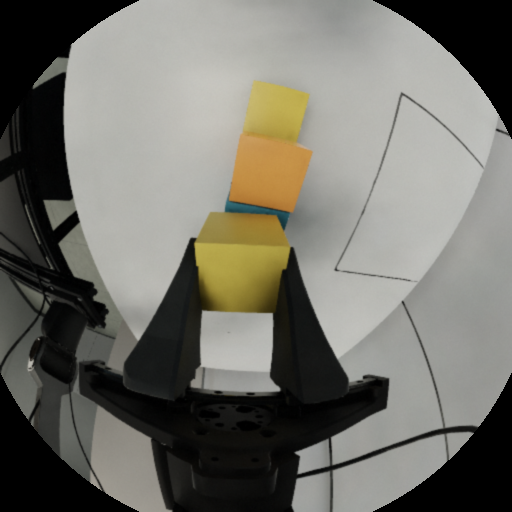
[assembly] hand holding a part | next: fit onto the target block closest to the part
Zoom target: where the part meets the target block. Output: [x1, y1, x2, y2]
[160, 160, 330, 330]
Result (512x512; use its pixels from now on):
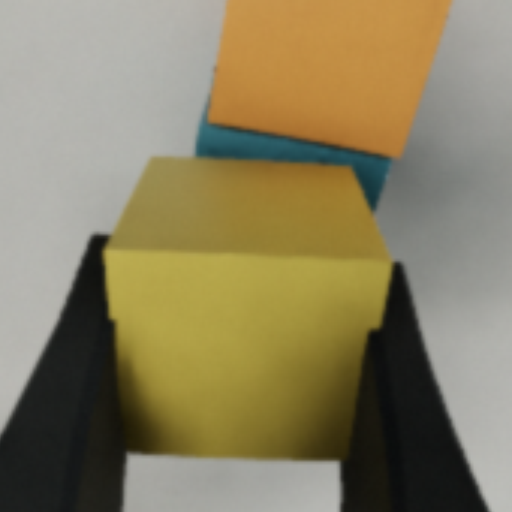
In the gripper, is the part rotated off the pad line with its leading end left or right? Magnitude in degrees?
1° left
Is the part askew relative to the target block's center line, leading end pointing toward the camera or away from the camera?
Away
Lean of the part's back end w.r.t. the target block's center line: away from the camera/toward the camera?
Toward
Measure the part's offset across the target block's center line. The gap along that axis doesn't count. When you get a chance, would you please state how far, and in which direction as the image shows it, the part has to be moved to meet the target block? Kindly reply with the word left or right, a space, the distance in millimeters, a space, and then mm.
right 6 mm
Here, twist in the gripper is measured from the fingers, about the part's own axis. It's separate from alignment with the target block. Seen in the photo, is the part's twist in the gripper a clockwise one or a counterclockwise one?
It's a counterclockwise twist.
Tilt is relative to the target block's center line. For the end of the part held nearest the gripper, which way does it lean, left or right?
right
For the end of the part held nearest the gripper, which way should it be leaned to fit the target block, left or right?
left
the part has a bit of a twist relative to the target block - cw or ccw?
ccw
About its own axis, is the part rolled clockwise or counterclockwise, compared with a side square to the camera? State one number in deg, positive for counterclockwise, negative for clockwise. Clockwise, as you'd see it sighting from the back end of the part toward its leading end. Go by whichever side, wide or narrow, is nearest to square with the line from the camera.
-1
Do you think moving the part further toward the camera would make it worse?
No
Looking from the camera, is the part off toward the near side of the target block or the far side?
Far side
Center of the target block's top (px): (277, 223)
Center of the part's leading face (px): (246, 250)
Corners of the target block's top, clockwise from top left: (197, 123), (393, 160), (343, 306), (177, 280)
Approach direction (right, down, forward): [-0.01, -0.64, 0.77]
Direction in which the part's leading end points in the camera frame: [-0.05, -0.52, 0.85]
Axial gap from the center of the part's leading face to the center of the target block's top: 8 mm
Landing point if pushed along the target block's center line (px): (247, 230)
